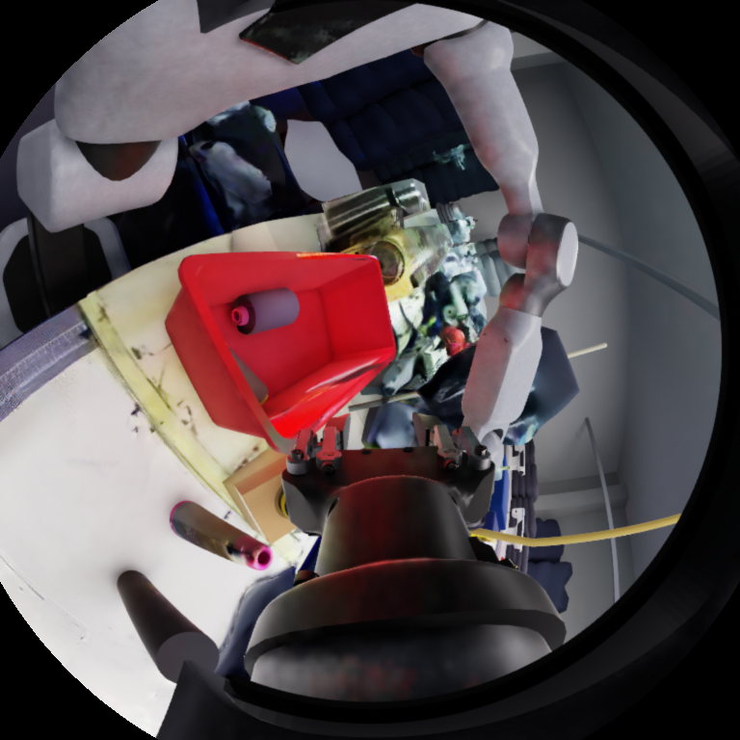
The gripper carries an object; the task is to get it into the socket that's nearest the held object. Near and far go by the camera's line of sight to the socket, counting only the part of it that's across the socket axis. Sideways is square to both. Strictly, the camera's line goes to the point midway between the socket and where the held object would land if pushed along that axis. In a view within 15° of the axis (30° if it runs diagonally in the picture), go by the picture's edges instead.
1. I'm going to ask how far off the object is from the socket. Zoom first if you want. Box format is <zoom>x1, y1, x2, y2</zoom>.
<zoom>240, 440, 340, 540</zoom>
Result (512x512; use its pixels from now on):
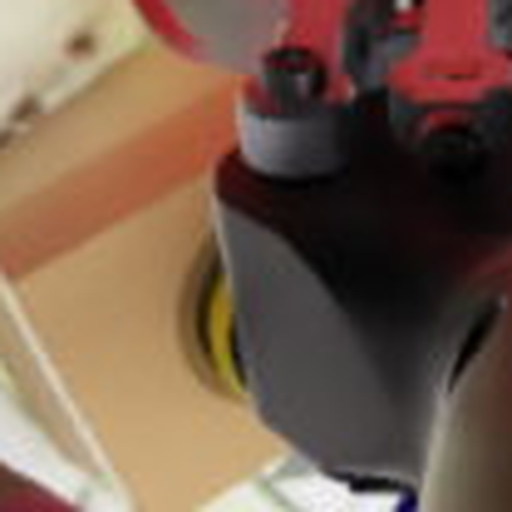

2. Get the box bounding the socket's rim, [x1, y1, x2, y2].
[195, 209, 370, 389]

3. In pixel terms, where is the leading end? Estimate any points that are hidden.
(296, 313)

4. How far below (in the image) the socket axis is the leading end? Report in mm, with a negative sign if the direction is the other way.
+1

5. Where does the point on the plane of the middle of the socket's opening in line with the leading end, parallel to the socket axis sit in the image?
(283, 302)

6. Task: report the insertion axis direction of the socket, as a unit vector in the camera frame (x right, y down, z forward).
[-0.68, -0.07, 0.73]

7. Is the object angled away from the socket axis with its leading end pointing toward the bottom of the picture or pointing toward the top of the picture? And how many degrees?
7° down

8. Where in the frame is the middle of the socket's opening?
(285, 300)

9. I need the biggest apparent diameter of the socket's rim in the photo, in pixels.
195

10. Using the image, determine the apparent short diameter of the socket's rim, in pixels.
156

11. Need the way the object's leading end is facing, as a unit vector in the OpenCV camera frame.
[-0.73, 0.04, 0.68]

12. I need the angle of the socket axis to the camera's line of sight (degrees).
39
